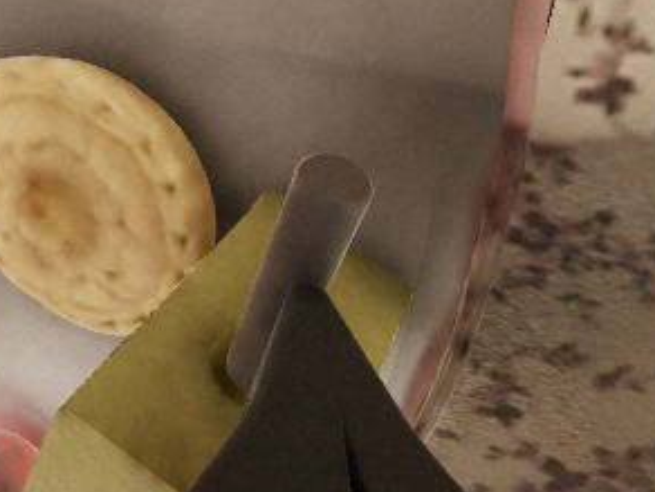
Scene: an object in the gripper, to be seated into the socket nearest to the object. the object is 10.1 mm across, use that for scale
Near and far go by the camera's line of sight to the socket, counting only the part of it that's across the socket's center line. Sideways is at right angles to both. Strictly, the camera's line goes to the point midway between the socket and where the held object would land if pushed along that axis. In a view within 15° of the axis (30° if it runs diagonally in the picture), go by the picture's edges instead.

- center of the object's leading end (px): [253, 371]
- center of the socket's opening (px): [250, 369]
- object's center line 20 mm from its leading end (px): [284, 298]
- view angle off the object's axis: 35°
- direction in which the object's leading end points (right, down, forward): [-0.27, 0.69, 0.67]
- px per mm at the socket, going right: 5.8
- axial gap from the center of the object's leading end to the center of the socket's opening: 2 mm
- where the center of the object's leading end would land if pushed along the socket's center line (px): [248, 377]
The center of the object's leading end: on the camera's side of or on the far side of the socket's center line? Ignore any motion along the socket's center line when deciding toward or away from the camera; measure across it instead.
camera's side
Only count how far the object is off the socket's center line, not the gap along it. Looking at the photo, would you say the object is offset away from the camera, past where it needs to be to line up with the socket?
No
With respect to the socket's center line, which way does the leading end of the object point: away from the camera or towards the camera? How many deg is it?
7° away
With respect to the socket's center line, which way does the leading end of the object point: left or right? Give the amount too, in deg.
8° right
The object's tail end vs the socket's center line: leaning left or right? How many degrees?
8° left
